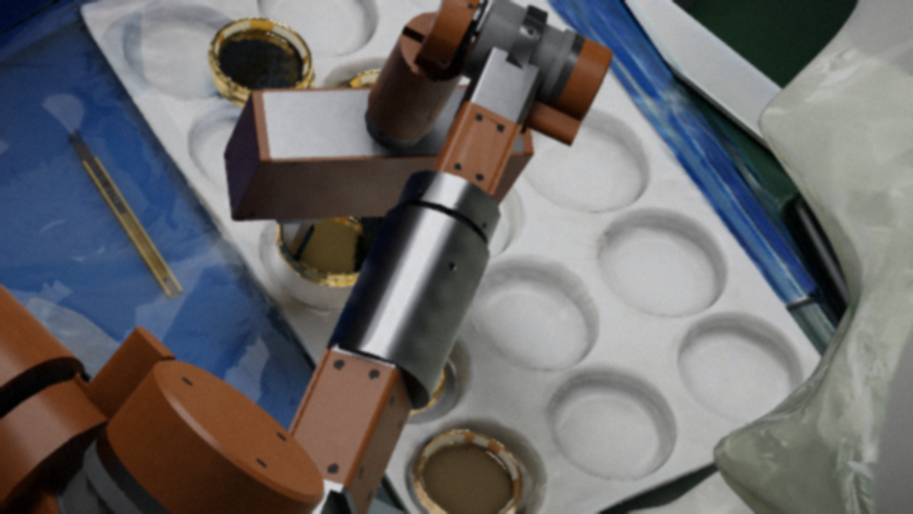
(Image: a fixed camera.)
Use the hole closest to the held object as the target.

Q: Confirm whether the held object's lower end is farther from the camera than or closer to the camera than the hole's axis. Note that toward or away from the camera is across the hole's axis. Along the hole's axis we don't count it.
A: closer

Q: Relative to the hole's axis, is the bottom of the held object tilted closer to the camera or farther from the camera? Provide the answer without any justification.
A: closer

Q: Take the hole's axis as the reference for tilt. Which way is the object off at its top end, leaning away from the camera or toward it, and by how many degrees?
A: Away from the camera, 3.3°
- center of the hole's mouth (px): (326, 252)
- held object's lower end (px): (329, 247)
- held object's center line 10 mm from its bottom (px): (331, 236)
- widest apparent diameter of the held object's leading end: 108 px
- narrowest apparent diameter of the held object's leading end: 79 px
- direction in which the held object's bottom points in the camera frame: [-0.18, 0.66, 0.73]
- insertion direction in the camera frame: [-0.22, 0.60, 0.77]
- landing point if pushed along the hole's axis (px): (323, 265)
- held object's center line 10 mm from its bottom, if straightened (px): (332, 237)
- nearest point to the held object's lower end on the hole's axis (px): (332, 234)
